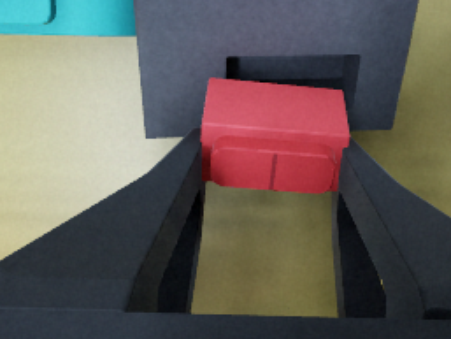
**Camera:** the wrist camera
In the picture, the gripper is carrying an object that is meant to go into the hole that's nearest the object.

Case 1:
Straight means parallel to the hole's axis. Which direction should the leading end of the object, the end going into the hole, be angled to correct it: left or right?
left

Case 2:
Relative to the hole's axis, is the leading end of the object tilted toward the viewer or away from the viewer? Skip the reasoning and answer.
Away

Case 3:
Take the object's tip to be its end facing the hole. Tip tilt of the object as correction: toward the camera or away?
As correction, the tip should be tilted 6° toward the camera.

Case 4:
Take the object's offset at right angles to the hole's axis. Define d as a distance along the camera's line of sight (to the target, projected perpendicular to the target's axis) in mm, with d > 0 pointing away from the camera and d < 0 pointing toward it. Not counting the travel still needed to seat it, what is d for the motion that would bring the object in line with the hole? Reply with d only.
-3

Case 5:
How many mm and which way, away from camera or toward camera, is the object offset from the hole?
3 mm away from the camera.

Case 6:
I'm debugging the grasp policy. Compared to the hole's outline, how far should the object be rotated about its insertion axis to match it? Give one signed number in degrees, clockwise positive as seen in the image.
-3°

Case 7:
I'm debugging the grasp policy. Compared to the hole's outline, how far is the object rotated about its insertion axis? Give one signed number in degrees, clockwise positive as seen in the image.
3°

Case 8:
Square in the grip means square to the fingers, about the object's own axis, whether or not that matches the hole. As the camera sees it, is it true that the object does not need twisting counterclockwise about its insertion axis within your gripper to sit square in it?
No

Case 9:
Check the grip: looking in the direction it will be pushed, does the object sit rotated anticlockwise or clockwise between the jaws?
It sits rotated clockwise between the jaws.

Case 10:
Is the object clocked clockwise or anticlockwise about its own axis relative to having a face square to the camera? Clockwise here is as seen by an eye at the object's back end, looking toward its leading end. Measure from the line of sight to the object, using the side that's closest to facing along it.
Clockwise
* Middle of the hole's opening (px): (292,84)
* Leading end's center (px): (273,111)
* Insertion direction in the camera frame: [-0.16, -0.63, 0.76]
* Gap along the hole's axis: 6 mm
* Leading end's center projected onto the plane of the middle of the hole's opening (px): (270,97)
